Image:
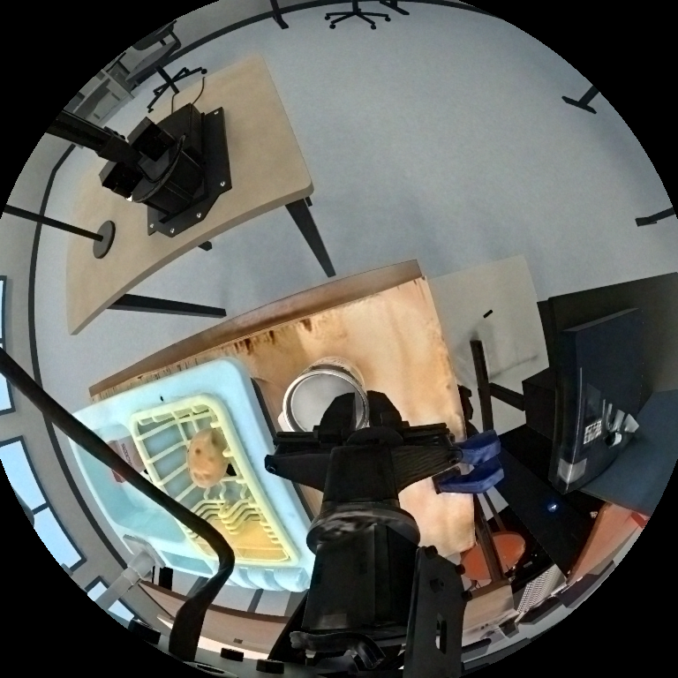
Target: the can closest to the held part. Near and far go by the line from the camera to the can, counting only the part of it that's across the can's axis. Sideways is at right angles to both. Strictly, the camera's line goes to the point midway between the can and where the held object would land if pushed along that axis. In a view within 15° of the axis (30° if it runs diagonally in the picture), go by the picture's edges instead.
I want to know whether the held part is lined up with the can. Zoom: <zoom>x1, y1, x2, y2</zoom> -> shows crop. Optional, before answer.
<zoom>250, 320, 410, 480</zoom>
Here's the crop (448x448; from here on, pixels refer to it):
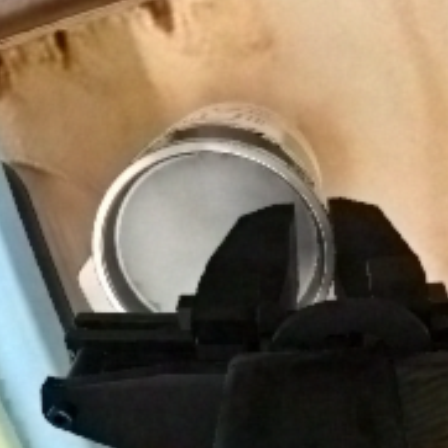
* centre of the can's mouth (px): [216, 226]
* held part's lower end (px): [215, 245]
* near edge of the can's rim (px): [258, 134]
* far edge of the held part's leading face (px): [177, 325]
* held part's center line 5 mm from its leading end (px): [212, 252]
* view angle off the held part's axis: 24 degrees
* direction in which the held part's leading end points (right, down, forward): [0.08, -0.12, 0.99]
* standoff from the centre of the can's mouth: 12.0 mm
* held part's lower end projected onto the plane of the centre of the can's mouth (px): [221, 232]
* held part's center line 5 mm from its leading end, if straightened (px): [212, 250]
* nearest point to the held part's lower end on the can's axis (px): [210, 239]
